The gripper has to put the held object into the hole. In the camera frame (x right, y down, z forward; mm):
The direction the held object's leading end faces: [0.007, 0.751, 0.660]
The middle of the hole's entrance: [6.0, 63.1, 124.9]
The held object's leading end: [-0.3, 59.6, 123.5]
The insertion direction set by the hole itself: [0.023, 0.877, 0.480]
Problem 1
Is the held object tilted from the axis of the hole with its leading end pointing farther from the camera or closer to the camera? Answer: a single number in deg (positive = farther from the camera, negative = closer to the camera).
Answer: +13
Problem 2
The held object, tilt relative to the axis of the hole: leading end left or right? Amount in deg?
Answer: Left, 1 deg
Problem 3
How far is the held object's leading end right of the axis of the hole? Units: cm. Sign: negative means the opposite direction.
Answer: -0.6
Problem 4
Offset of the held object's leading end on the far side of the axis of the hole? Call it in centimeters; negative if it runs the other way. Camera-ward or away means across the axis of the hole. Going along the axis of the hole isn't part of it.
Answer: 0.0
